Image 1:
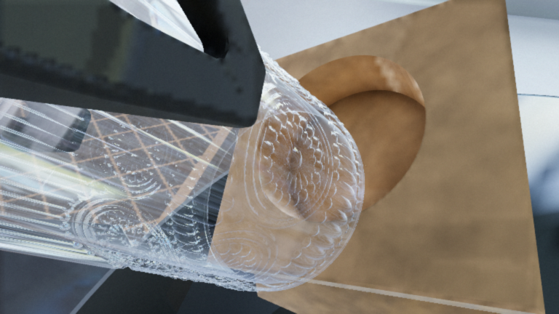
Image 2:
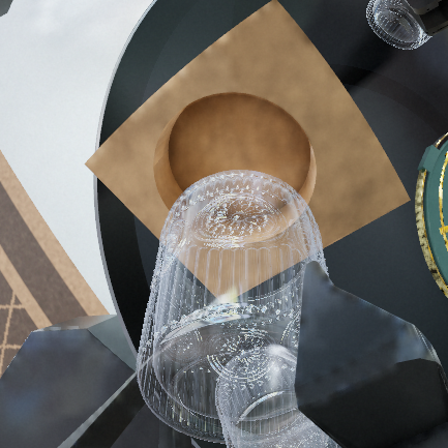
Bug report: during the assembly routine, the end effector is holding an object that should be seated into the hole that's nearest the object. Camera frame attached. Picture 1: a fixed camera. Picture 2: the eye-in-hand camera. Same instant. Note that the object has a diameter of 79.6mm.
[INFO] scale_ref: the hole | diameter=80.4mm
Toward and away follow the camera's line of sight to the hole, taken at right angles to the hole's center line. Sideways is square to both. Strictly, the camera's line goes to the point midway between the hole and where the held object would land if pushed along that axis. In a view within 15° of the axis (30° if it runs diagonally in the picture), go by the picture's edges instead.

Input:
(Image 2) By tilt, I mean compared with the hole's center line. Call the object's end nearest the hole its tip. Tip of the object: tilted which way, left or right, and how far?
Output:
5° to the left

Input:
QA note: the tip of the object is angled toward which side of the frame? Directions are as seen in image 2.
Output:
Left

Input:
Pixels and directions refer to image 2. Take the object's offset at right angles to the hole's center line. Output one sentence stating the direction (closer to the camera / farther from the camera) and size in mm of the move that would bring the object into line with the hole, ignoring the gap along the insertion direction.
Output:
Move it 32.7 mm closer to the camera.

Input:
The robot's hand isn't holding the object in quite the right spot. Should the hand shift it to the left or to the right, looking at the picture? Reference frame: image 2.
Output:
It should shift it to the left.

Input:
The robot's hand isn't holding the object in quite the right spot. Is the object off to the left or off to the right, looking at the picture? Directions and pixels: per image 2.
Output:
It's off to the right.

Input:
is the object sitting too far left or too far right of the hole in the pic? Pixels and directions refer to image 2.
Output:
too far right
